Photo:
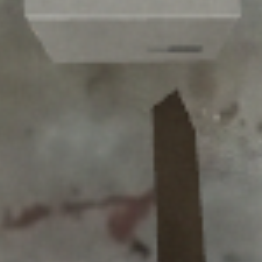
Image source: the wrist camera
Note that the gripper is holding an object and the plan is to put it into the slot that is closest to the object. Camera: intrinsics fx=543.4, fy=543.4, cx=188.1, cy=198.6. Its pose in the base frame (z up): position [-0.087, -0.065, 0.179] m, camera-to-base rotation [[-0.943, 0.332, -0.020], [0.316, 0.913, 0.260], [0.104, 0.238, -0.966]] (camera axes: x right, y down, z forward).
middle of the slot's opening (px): (173, 49)
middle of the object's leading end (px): (172, 89)
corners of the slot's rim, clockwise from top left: (145, 47), (202, 46), (200, 51), (145, 52)
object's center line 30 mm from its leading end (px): (180, 217)
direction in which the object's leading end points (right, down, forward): [-0.06, -1.00, -0.02]
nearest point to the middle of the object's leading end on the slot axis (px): (175, 86)
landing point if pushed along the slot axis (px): (171, 53)
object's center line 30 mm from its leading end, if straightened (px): (177, 217)
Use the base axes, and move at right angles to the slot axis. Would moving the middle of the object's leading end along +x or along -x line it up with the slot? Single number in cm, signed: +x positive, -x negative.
0.0
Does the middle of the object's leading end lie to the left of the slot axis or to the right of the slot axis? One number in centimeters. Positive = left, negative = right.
0.1
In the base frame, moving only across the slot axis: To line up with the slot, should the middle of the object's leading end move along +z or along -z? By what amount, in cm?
Unclear from this view: somewhere between 0.6 cm -z and 0.7 cm +z. I'd look again from closer, or from another side.
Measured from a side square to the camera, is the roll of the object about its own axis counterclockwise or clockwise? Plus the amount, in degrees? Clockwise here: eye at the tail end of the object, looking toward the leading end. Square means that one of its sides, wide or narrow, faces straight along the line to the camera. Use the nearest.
Can't tell exactly from this view: somewhere between 43° clockwise and 6° clockwise. I'd look again from closer, or from another side.
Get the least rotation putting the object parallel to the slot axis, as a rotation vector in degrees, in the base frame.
[1, 0, -1]
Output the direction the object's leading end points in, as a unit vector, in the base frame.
[-0.28, -0.93, -0.22]
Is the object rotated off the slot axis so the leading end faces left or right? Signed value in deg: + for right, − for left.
-1
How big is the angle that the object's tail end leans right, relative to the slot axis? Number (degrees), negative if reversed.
1
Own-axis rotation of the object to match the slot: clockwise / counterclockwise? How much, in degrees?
Unclear from this view: somewhere between 6° counterclockwise and 43° counterclockwise. A closer look or another angle would help.
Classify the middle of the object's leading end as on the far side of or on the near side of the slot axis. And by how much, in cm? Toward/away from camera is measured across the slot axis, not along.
Can't tell exactly from this view: somewhere between 0.3 cm to the near side and 0.9 cm to the far side. A closer look or another angle would help.
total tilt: 1°
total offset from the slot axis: 0.4 cm
